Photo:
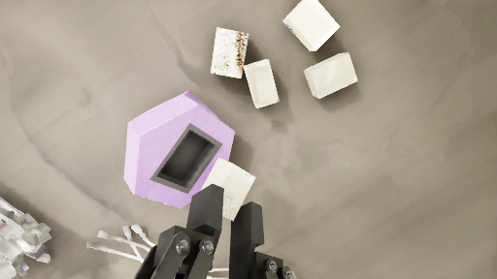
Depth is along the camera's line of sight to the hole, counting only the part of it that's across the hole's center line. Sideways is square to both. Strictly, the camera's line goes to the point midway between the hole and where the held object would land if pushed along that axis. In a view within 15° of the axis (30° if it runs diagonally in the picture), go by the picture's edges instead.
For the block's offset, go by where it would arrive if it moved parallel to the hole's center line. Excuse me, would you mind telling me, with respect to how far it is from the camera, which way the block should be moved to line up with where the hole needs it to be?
Nearer the camera
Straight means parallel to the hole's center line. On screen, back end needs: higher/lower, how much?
Lower, 7.9°
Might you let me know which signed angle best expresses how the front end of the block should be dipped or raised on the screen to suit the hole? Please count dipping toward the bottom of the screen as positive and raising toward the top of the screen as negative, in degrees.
-7.9°
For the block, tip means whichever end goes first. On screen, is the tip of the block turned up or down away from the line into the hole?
down
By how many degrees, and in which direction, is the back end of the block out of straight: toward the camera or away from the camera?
13.3°, toward the camera
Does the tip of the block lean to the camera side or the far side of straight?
It leans to the far side, by 13.3°.
